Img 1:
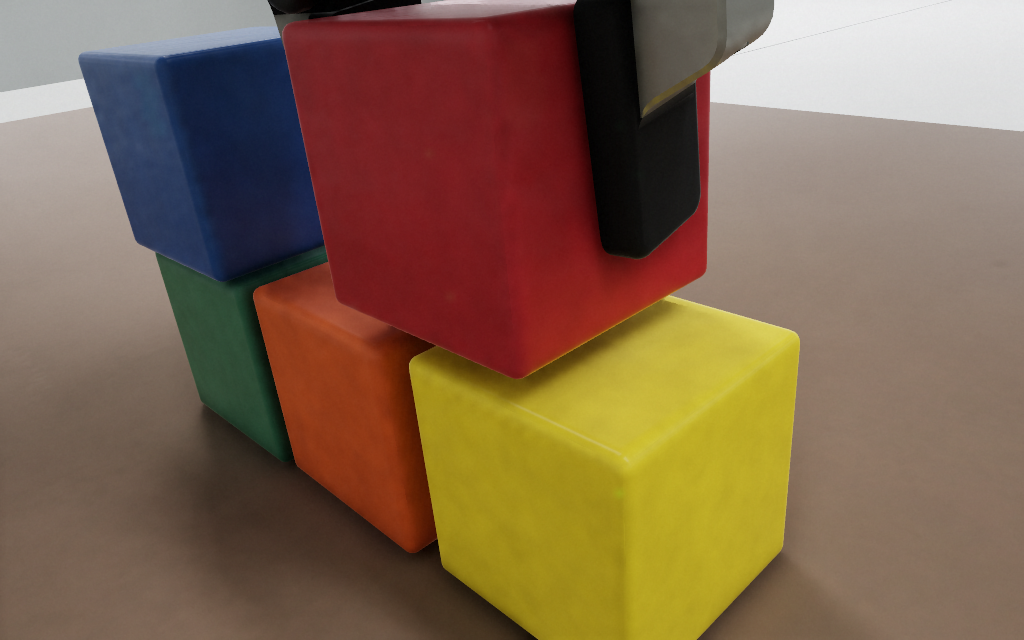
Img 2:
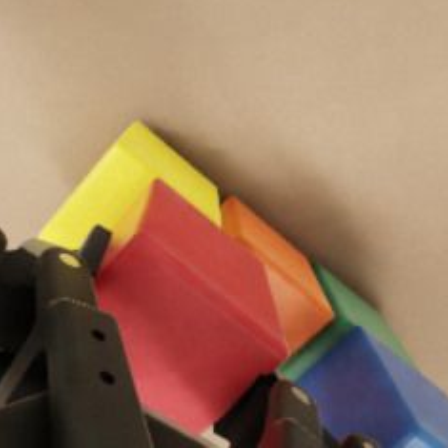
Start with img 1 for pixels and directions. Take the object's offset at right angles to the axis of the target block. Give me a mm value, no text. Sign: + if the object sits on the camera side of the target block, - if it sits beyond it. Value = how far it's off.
-11.0

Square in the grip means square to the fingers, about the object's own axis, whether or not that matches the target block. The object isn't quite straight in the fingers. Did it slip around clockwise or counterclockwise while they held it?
It slipped around clockwise, 7.5 degrees.

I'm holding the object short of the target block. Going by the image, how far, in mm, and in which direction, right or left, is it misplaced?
13.9 mm, left
